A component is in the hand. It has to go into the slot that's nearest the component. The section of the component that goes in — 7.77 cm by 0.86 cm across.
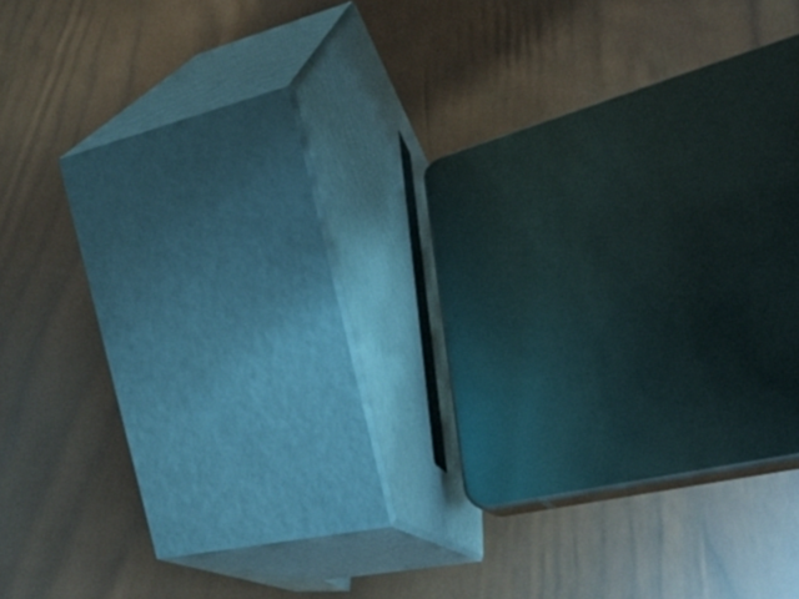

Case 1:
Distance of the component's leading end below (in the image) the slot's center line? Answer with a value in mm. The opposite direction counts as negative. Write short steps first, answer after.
Leading end at (446, 321), slot at (420, 284)
Gap along the axis ≈ 4.7 mm
Pushed straight in, it lands at (424, 326)
Its miss has a component of 42.0 px toward the bottom of the picture
Scale that way ≈ 4.77 px/mm
Offset = 42.0 / 4.77 = 8.8 mm
Answer: 8.8
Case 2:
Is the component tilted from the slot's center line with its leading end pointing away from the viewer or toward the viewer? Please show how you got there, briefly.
If it were straight, the component would be seen about 80° from end-on
It's seen about 76° from end-on
Its back end leans 80 - 76 = 4° toward the viewer, so its leading end points away from the viewer
Answer: Away
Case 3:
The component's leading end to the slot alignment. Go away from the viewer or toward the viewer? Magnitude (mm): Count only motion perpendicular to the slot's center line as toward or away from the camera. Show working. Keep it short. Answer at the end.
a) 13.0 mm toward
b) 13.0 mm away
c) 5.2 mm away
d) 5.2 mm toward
Leading end at (446, 321), slot at (420, 284)
Gap along the axis ≈ 4.7 mm
Pushed straight in, it lands at (424, 326)
Its miss has a component of 5.1 px toward the viewer
Scale that way ≈ 0.99 px/mm
Offset = 5.1 / 0.99 = 5.2 mm
Answer: c
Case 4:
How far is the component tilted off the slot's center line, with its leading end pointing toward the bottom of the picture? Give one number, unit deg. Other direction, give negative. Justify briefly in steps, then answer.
Leading end at (446, 321)
50 mm back along its center line: (706, 253)
If it were straight, that would be at (706, 266)
The difference has a component of 13.1 px toward the top of the picture
At about 5.46 px/mm, that's 13.1 / 5.46 = 2.4 mm
Its back end leans asin(2.4 / 50) = 3° that way, so its leading end points toward the bottom of the picture
Answer: 3
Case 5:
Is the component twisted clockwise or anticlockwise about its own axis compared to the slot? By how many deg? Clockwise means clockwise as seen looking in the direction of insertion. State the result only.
Clockwise, 1°
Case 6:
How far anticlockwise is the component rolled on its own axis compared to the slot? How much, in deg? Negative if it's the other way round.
-1
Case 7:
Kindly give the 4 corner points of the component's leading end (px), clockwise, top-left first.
(421, 166), (434, 188), (478, 513), (463, 505)
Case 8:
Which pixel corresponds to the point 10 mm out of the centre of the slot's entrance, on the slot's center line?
(465, 273)
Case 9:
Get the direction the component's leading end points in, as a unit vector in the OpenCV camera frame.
[-0.92, 0.26, 0.31]
